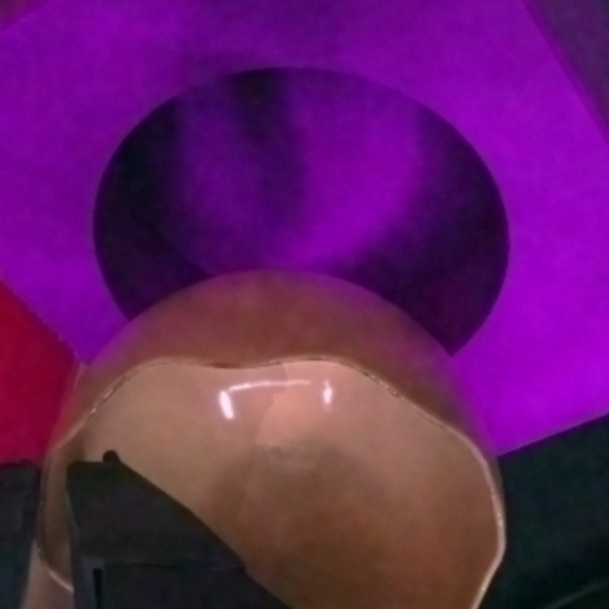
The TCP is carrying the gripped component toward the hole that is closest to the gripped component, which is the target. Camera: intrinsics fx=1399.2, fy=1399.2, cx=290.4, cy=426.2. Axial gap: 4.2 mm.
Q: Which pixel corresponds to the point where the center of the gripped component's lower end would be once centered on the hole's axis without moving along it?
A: (296, 276)
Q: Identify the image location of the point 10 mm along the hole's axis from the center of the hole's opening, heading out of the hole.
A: (292, 311)
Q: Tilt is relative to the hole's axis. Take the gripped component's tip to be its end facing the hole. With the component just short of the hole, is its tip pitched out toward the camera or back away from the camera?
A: Back away from the camera
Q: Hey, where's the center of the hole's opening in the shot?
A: (299, 252)
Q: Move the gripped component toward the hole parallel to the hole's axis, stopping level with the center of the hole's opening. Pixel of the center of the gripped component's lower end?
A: (292, 330)
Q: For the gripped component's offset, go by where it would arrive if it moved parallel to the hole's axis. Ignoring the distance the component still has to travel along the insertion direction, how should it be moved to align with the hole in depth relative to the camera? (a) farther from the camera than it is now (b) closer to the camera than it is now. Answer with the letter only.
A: b
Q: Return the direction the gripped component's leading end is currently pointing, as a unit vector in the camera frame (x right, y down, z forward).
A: [0.07, -0.64, 0.76]
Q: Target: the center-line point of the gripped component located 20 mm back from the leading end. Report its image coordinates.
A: (275, 476)
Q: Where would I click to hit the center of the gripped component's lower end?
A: (290, 355)
